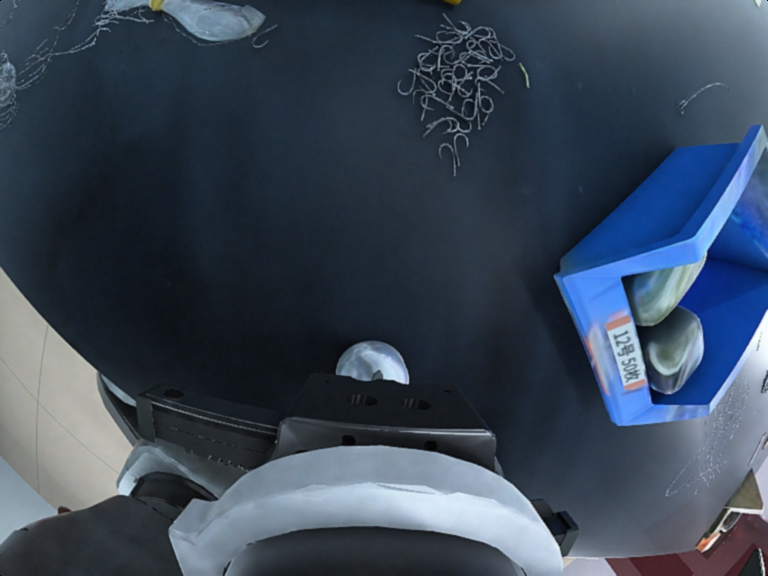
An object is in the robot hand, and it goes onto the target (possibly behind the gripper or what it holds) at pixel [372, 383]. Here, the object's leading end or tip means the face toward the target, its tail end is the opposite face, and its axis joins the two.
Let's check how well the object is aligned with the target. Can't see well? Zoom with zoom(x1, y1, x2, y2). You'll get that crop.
zoom(300, 310, 440, 450)
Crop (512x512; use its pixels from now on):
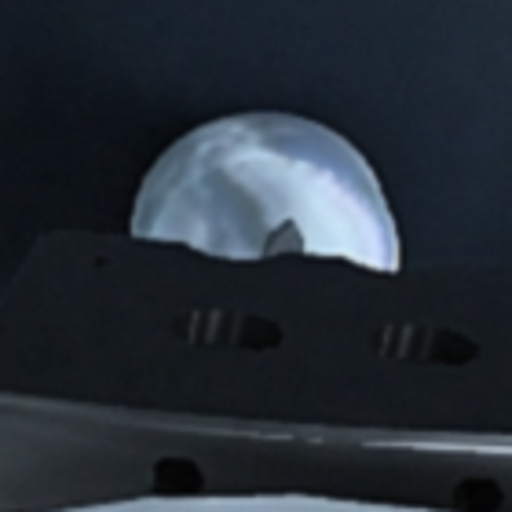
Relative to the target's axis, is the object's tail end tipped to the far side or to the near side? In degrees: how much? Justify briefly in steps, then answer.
Leading end at (273, 280)
10 mm back along its center line: (271, 320)
If it were straight, that would be at (281, 320)
The difference has a component of 1.4 px to the near side
At about 6.87 px/mm, that's 1.4 / 6.87 = 0.2 mm
Its tail end leans asin(0.2 / 10) = 1° that way, so its leading end points to the far side
Answer: Near side, 1°
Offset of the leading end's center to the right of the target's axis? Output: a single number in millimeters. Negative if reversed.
0.6
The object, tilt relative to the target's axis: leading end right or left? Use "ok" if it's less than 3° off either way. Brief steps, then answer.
Leading end at (273, 280)
10 mm back along its center line: (271, 320)
If it were straight, that would be at (281, 320)
The difference has a component of 10.1 px left
At about 8.23 px/mm, that's 10.1 / 8.23 = 1.2 mm
Its tail end leans asin(1.2 / 10) = 7° that way, so its leading end points right
Answer: Right
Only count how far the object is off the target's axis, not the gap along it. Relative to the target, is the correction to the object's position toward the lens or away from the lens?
Away from the lens
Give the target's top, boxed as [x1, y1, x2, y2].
[135, 150, 396, 377]
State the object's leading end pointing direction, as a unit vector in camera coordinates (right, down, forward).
[0.01, -0.21, 0.98]
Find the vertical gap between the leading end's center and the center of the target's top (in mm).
7.6 mm
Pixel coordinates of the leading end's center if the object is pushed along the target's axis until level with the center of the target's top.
(268, 253)
